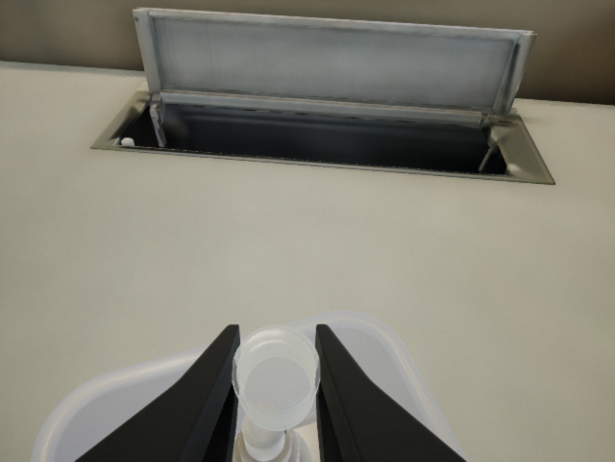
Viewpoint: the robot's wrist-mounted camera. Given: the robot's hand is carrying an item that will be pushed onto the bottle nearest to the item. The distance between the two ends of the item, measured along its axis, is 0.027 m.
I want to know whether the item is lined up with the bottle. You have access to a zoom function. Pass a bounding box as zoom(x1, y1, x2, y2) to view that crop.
zoom(190, 232, 420, 462)
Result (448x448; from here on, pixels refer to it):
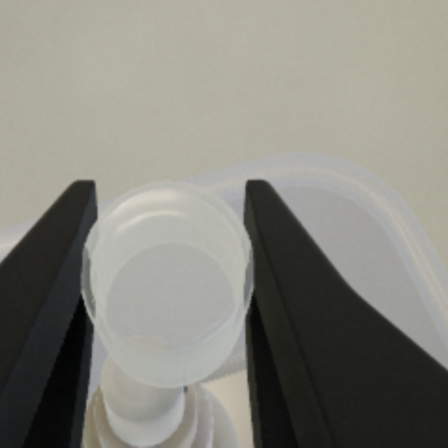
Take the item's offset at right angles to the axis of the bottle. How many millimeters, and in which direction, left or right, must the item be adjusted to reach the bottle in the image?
5.3 mm, left
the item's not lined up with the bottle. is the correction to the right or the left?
to the left
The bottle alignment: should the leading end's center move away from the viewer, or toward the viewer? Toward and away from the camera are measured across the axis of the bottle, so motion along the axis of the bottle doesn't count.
toward
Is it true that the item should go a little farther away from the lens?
No
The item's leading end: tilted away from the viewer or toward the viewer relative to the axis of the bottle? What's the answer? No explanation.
away
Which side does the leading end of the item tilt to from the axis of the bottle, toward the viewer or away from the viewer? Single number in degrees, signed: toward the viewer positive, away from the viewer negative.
-13
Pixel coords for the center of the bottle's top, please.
(141, 374)
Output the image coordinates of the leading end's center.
(170, 308)
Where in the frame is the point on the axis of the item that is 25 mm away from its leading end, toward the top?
(168, 266)
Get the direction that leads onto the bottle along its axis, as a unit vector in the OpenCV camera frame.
[-0.03, 0.71, 0.70]
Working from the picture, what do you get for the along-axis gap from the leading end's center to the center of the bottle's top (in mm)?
18.8 mm
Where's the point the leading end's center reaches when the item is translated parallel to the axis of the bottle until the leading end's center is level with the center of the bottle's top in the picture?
(173, 358)
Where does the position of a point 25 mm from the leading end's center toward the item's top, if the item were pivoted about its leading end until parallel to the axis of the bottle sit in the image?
(166, 221)
